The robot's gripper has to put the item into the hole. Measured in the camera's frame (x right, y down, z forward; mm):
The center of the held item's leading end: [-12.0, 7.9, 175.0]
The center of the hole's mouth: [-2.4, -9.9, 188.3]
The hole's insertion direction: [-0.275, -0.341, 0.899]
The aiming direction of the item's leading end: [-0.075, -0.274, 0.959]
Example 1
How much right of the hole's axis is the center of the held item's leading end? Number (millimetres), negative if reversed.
-14.4
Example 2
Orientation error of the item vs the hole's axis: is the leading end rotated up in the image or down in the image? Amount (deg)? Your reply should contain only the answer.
Down, 4.8 degrees
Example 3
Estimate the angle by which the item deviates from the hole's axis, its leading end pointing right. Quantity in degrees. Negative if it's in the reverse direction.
11.6
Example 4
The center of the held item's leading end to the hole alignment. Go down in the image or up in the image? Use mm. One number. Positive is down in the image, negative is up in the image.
-12.0
